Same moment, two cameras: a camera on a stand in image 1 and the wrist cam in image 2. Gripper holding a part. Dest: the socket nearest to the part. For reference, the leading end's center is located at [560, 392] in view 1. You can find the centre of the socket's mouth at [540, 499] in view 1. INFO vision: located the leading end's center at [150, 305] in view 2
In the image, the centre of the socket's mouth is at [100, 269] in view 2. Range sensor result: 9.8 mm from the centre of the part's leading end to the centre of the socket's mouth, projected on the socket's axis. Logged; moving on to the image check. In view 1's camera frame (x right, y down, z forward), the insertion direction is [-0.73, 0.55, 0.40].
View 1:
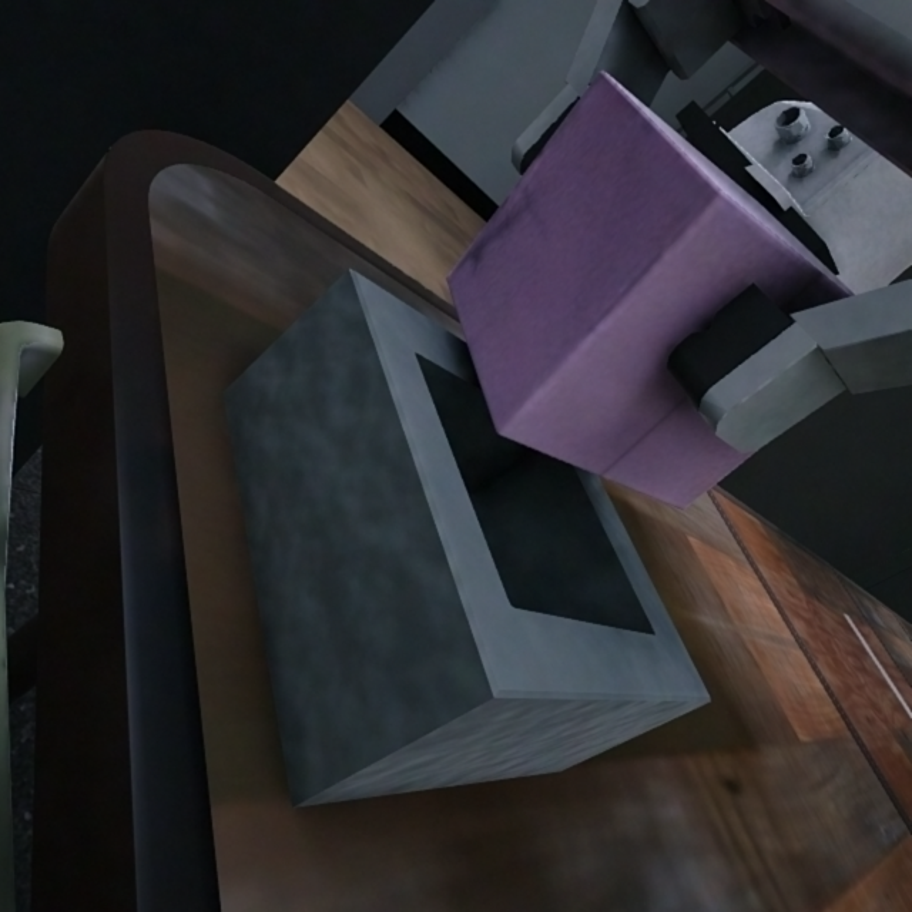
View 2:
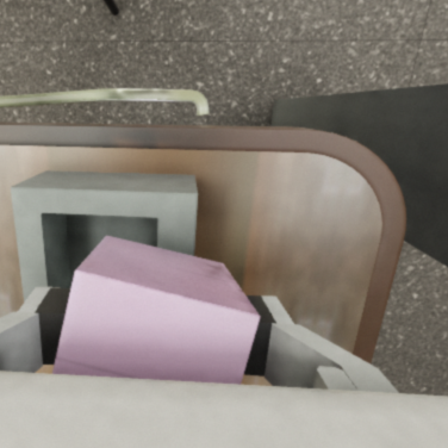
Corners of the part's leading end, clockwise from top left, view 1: [444, 278], [603, 363], [683, 512], [495, 435]
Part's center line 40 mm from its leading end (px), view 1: [704, 239]
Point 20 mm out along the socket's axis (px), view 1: [629, 439]
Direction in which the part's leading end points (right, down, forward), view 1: [-0.57, 0.64, 0.51]
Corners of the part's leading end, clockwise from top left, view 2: [106, 234], [224, 263], [193, 374], [80, 346]
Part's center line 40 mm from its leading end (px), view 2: [147, 360]
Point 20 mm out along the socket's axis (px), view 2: [87, 294]
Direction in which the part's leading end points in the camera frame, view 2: [0.06, -0.10, 0.99]
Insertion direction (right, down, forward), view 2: [0.12, -0.30, 0.95]
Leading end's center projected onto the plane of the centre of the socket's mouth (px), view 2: [152, 292]
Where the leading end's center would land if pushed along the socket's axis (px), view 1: [524, 419]

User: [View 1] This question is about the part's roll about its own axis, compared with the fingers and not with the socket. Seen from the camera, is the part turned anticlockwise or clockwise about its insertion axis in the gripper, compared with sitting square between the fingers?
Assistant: Clockwise

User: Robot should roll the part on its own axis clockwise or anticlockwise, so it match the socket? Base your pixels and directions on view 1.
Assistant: anticlockwise

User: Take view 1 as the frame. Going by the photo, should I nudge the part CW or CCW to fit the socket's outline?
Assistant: Nudge it 12° CCW.

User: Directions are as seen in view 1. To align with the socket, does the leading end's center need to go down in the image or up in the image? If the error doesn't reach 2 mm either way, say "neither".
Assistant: Down

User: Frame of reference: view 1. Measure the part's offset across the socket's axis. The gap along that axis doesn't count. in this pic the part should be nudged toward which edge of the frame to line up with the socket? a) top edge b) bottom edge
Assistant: b

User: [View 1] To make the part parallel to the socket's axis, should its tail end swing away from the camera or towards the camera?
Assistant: Away

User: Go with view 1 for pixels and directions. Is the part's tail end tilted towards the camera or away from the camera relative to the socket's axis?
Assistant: Towards

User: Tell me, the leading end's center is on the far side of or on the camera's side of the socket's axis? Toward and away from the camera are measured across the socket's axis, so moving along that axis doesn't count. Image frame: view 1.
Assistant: Far side

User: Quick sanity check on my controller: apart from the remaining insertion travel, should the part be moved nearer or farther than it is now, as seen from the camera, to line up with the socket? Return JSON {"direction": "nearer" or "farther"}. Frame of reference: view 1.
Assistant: {"direction": "nearer"}

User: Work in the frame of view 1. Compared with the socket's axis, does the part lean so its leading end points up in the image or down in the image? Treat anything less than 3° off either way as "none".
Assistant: Down

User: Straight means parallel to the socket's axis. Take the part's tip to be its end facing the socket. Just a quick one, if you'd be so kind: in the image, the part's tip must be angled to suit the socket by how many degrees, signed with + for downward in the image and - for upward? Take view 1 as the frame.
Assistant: -9°
